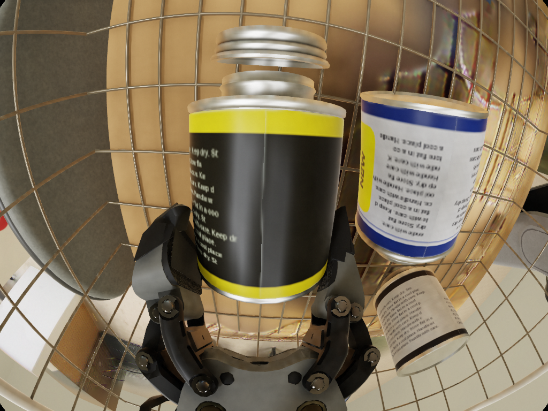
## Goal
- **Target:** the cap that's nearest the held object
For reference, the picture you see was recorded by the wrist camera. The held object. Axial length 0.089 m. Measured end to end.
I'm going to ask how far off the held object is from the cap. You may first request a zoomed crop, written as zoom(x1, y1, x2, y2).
zoom(100, 0, 430, 330)
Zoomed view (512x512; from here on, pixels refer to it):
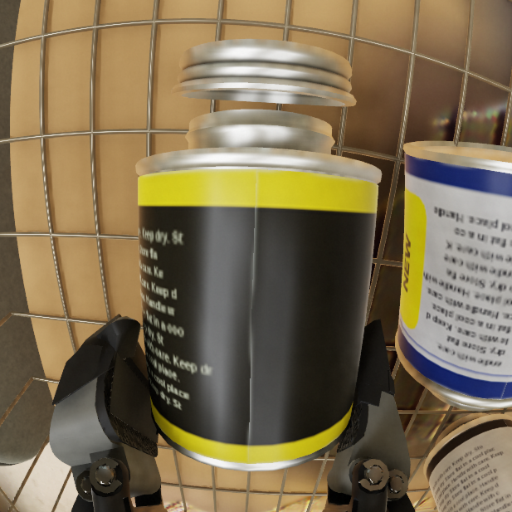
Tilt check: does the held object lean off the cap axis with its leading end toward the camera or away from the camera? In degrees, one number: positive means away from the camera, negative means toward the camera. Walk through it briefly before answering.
If it were straight, the held object would be seen about 90° from end-on
It's seen about 78° from end-on
Its back end leans 90 - 78 = 12° toward the camera, so its leading end points away from the camera
So: 12
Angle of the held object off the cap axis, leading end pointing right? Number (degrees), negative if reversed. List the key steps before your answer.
Leading end at x=260, y=125
50 mm back along its center line: x=254, y=295
If it were straight, that would be at x=251, y=283
The difference has a component of 3.0 px right
At about 3.19 px/mm, that's 3.0 / 3.19 = 0.9 mm
Its back end leans asin(0.9 / 50) = 1° that way, so its leading end points left
So: -1
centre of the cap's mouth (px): x=263, y=97
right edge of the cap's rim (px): x=344, y=105
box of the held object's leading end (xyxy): [189, 109, 331, 137]
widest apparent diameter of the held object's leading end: 142 px
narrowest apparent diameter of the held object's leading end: 28 px
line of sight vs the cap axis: 86°
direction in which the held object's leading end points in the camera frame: [0.04, -0.95, -0.32]
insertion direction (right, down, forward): [0.07, -0.86, -0.51]
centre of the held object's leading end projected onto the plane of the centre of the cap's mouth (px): x=262, y=98
